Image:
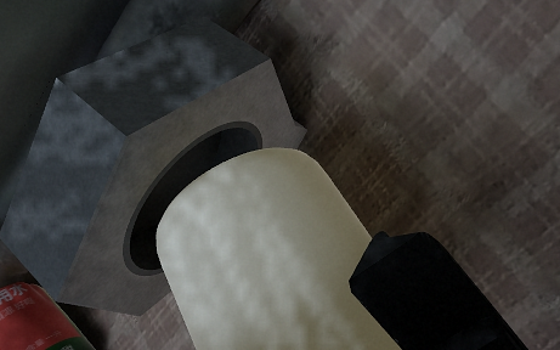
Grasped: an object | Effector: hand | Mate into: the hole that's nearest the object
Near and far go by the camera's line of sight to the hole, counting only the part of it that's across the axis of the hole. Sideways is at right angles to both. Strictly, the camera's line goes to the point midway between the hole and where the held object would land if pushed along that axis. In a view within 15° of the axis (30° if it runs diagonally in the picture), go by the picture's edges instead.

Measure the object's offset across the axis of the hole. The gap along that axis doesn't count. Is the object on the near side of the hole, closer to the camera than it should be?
Yes

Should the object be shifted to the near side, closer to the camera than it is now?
No

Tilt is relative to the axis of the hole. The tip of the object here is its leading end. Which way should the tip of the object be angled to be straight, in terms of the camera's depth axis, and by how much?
Toward the camera, 4.7°

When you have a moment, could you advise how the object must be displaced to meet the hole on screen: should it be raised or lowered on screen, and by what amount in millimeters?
Lowered, 10 mm

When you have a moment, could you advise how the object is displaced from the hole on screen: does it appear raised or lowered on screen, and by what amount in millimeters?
Raised, 10 mm

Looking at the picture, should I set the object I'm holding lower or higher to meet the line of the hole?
lower

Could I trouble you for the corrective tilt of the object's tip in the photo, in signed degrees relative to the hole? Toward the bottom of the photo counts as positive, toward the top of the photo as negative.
+19.8°
